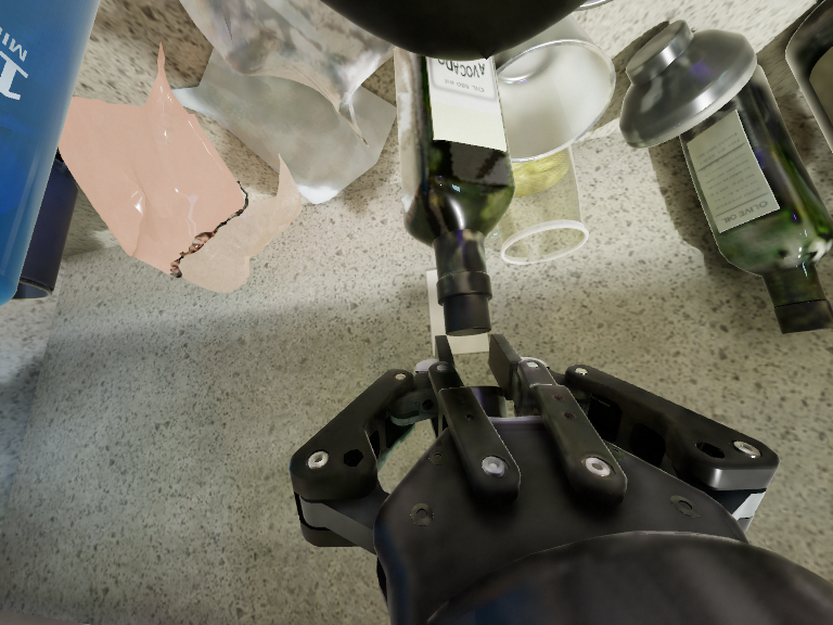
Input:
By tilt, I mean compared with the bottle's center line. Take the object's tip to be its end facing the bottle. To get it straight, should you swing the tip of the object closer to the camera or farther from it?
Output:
closer
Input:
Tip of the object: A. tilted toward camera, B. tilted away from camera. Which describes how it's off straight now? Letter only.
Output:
B
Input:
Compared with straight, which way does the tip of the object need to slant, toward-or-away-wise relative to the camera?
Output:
Toward the camera
